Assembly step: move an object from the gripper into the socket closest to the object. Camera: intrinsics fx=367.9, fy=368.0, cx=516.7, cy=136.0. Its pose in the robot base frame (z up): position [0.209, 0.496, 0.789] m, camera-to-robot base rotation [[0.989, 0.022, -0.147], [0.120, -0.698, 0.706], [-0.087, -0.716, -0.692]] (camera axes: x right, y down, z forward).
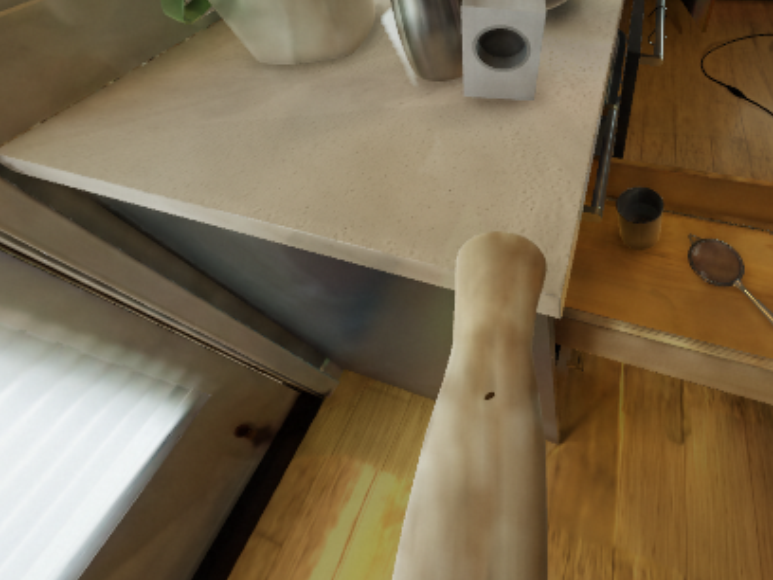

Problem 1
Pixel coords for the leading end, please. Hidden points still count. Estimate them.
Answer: (502, 257)
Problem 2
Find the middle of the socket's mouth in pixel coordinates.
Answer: (501, 49)
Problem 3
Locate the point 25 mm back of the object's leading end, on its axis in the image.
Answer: (498, 298)
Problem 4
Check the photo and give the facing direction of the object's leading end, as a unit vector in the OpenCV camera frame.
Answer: [0.03, -0.47, 0.88]
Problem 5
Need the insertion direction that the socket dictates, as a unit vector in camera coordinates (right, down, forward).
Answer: [0.00, -0.70, 0.72]
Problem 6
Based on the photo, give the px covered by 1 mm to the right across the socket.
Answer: 1.1
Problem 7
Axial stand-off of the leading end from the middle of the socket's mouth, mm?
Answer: Can't tell exactly at this size: roughly 194 to 230 mm. A closer look would help.
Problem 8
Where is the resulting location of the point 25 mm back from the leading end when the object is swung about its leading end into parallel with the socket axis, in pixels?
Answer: (500, 306)
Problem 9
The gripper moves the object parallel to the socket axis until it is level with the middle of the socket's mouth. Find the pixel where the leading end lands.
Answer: (509, 50)
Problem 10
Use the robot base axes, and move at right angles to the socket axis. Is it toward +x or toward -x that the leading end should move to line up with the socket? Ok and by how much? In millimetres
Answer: 6.7 mm -x
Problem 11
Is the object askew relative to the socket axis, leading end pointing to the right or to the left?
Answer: Right
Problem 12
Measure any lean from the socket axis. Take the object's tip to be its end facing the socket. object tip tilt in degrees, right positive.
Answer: 3
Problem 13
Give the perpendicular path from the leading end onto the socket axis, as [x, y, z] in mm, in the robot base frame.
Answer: [-6.7, -0.8, 1.4]
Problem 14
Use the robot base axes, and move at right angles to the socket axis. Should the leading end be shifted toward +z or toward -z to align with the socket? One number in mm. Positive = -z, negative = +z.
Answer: -1.4
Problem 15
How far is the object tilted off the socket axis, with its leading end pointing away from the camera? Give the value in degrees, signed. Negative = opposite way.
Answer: 16
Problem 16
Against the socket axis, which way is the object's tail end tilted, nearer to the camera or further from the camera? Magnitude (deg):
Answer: 16° nearer
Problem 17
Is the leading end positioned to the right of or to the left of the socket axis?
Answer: Right
